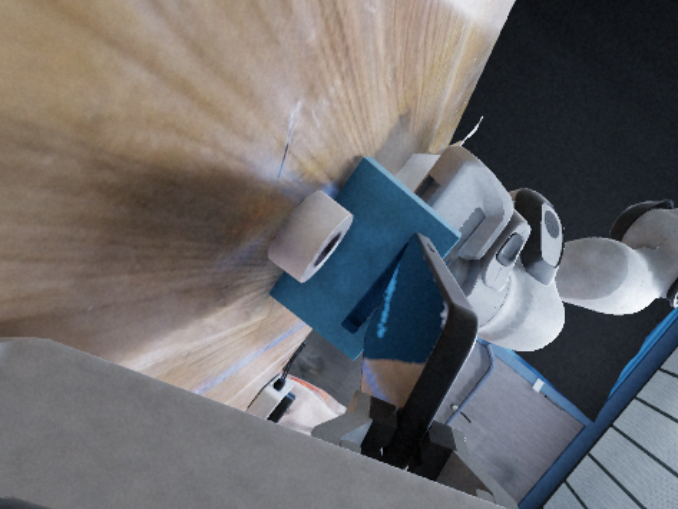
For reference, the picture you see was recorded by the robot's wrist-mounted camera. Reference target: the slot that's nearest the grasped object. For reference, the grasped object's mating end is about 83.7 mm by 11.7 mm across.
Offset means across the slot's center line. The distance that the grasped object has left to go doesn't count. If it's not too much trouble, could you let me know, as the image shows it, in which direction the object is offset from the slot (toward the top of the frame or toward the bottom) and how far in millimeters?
Toward the top of the frame, 7.7 mm

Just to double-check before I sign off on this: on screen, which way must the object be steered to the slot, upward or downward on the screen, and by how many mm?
Downward, 7.7 mm
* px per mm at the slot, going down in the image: 1.3

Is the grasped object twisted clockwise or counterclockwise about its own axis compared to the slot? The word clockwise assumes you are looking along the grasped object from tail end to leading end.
counterclockwise

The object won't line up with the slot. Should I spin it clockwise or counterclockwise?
Spin it 13° clockwise.
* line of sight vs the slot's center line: 22°
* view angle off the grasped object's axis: 16°
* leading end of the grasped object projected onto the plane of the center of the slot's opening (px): [399, 281]
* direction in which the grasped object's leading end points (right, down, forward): [-0.06, -0.32, 0.94]
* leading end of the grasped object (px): [395, 287]

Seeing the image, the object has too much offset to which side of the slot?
The right

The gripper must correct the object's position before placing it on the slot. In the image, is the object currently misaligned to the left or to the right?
To the right
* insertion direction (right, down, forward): [0.16, -0.35, 0.92]
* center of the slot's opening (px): [379, 290]

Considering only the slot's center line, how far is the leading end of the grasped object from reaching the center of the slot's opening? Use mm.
Hard to tell at this size: probably 0 to 22 mm. A closer look would help.
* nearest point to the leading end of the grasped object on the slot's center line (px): [375, 296]
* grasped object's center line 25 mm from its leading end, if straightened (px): [387, 299]
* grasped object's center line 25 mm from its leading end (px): [396, 298]

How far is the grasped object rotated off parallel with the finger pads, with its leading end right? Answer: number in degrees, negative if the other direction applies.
-2

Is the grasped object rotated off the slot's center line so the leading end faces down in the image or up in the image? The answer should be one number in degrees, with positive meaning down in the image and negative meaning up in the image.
2

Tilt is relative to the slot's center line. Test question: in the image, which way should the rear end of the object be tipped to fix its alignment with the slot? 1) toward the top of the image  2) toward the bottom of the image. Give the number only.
2
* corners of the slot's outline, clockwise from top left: [408, 240], [423, 253], [353, 335], [340, 324]

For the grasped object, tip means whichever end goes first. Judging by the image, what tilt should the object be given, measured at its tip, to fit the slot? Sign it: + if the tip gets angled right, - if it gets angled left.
13°

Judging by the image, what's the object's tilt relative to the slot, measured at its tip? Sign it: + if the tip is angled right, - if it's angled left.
-13°
